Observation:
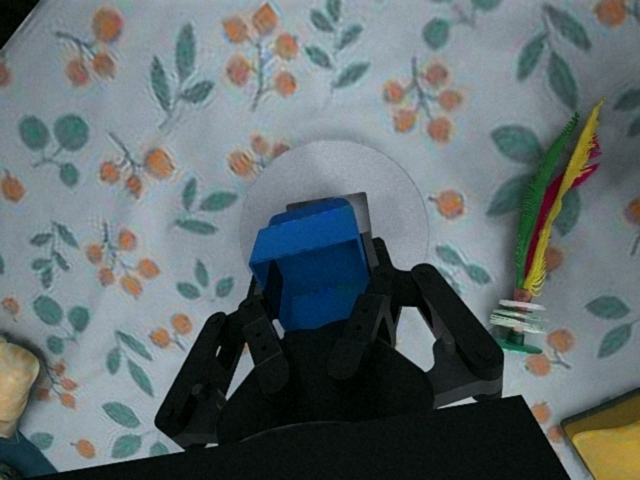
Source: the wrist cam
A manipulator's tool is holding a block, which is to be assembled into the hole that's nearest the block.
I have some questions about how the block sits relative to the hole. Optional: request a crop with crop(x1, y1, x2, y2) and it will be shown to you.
crop(190, 140, 420, 370)
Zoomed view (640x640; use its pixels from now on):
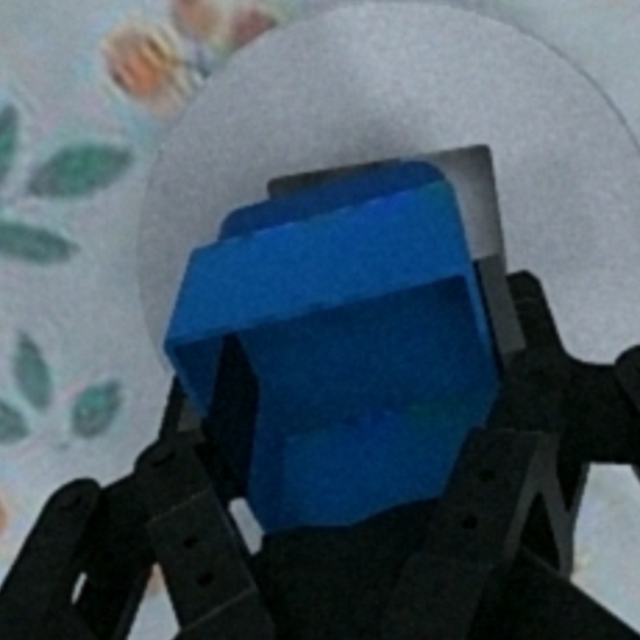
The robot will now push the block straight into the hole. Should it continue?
Not yet. Swing the block's tail end 6° left and 22° up in the image, pivoting on its leading end. Turn it 6° clockwise, as seen from its tail end. Shift the block 8.7 mm right. Then slide it straight in.
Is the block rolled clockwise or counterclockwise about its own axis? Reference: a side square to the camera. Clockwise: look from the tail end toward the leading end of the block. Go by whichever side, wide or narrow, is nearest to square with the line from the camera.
counterclockwise
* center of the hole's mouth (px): [393, 272]
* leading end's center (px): [356, 282]
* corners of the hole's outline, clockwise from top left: [265, 179], [489, 141], [521, 364], [305, 393]
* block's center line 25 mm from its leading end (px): [358, 339]
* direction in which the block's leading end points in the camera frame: [-0.02, -0.53, 0.85]
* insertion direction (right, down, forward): [0.09, -0.18, 0.98]
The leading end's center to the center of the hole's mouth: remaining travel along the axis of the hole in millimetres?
Unclear from nearly end-on: roughly 3 to 28 mm. A side view would help.
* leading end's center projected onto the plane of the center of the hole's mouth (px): [362, 272]
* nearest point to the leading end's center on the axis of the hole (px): [390, 282]
